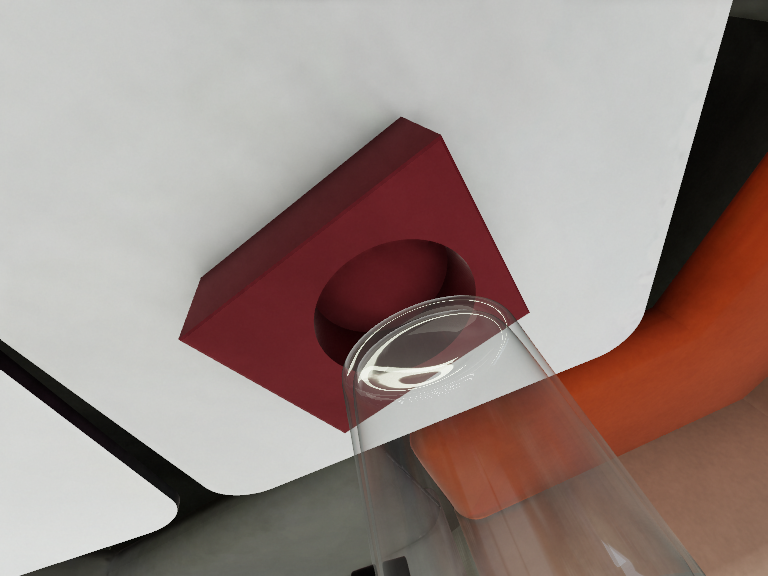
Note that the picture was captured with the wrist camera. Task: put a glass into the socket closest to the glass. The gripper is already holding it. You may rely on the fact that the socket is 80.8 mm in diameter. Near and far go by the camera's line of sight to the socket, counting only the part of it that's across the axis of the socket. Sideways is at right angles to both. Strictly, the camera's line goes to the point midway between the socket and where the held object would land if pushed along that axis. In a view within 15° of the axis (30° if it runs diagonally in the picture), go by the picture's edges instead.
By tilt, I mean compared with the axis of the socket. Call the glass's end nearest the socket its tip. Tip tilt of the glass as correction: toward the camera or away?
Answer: As correction, the tip should be tilted 10° away from the camera.
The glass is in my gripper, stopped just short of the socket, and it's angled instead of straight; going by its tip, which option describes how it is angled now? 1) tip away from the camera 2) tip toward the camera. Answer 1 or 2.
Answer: 2
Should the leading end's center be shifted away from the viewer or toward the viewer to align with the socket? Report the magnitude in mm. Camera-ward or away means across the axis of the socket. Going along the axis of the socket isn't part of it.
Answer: Toward, 6 mm
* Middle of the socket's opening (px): (398, 315)
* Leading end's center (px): (427, 353)
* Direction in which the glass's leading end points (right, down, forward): [-0.26, -0.69, 0.68]
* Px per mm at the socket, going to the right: 2.1
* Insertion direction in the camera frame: [-0.25, -0.55, 0.80]
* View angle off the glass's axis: 60 degrees
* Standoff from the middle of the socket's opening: 23 mm
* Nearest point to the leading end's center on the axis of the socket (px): (414, 348)
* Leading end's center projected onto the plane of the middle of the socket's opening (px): (410, 320)
